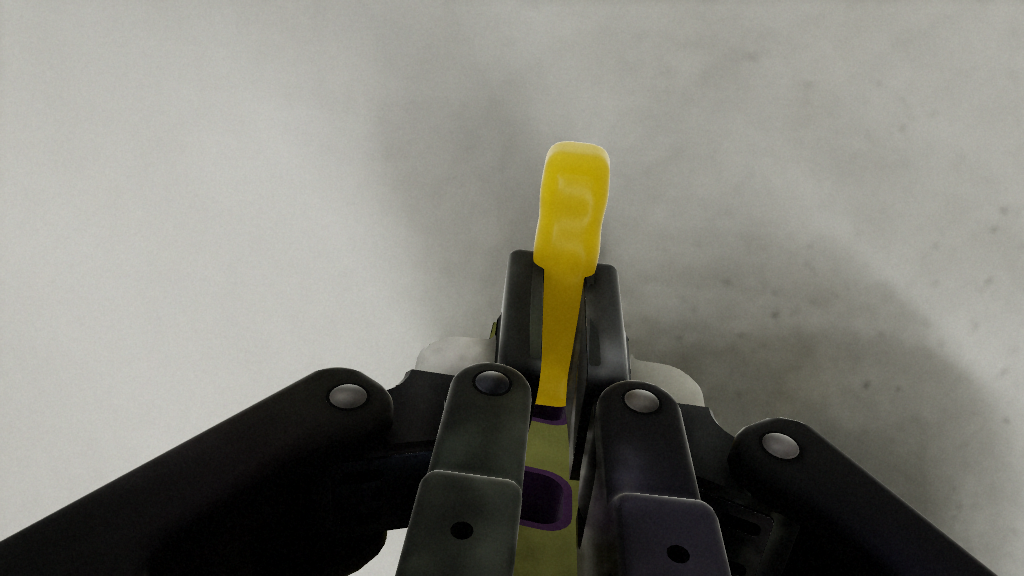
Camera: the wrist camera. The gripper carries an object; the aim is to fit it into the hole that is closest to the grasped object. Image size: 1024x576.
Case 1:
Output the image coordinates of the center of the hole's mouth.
[522, 493]
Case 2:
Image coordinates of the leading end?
[546, 394]
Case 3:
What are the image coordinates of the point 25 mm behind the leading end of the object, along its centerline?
[560, 288]
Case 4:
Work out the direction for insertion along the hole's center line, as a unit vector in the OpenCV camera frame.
[-0.20, 0.91, 0.36]
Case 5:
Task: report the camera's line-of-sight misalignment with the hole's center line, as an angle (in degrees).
55
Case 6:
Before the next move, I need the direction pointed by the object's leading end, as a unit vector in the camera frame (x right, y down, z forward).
[-0.08, 0.86, 0.50]
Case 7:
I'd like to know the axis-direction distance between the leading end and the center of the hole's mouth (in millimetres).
22.1
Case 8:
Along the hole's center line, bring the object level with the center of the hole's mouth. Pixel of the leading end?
[524, 484]
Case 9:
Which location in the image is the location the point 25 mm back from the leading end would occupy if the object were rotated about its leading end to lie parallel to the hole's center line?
[575, 282]
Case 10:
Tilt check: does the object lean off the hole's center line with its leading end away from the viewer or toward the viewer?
away
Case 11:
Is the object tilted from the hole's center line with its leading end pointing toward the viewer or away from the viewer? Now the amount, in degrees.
9° away
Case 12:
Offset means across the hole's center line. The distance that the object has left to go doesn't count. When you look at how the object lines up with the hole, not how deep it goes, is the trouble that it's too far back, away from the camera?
Yes
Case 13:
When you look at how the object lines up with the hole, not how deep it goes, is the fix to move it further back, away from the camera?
No
